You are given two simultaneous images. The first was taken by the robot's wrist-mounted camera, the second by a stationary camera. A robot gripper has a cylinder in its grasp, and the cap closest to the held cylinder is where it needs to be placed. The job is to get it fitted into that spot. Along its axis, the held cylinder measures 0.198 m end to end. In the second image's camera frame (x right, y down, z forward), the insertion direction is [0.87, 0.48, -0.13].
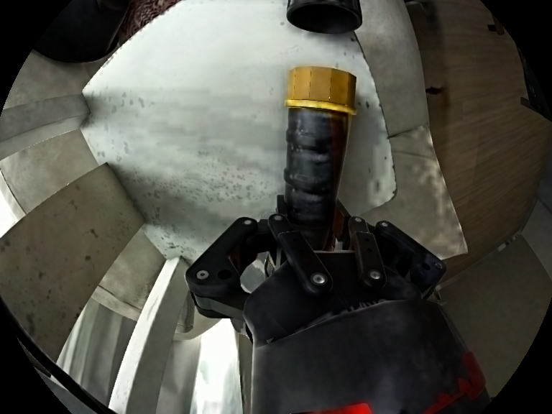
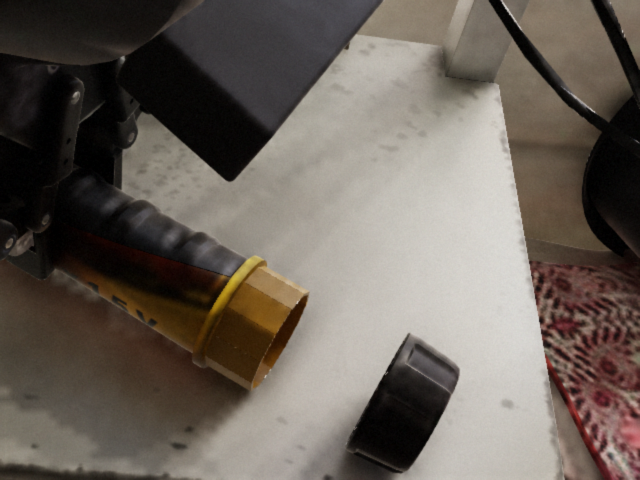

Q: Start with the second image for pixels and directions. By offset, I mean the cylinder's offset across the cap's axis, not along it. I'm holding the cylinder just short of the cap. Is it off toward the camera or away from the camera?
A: It's off away from the camera.
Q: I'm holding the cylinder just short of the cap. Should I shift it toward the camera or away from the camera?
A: I should shift it toward the camera.
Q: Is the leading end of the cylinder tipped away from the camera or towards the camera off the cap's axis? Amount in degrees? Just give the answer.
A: 1° towards
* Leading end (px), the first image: (323, 74)
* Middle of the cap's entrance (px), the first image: (324, 20)
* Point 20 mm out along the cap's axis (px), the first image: (323, 43)
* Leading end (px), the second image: (280, 341)
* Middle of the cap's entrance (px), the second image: (376, 389)
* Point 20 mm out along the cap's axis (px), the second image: (332, 363)
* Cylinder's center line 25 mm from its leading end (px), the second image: (228, 310)
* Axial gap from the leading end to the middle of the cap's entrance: 42.7 mm
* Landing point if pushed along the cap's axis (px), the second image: (373, 394)
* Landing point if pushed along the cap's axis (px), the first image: (324, 22)
